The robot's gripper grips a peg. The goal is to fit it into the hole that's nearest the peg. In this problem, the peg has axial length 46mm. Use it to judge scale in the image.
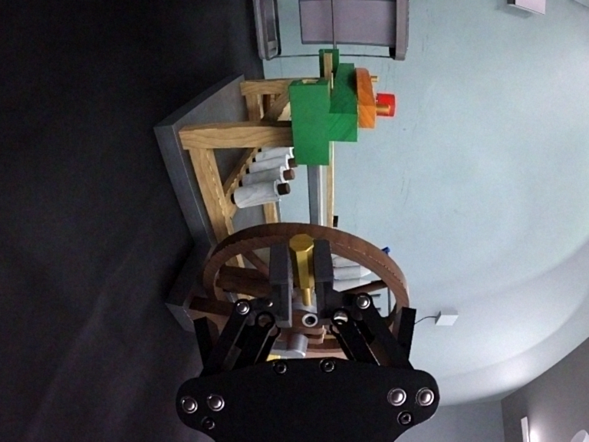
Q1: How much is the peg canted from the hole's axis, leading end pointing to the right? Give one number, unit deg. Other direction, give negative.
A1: -1
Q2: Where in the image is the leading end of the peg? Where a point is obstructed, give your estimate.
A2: [307, 303]
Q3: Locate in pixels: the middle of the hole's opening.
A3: [309, 320]
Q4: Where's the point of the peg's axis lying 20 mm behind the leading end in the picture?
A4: [305, 280]
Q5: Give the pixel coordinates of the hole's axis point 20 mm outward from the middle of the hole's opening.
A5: [307, 301]
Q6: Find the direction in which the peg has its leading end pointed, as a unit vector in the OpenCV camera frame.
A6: [0.09, 0.75, 0.65]
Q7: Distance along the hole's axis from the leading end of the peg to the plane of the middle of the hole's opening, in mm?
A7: 22 mm
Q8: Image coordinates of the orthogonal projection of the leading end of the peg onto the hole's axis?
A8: [307, 299]
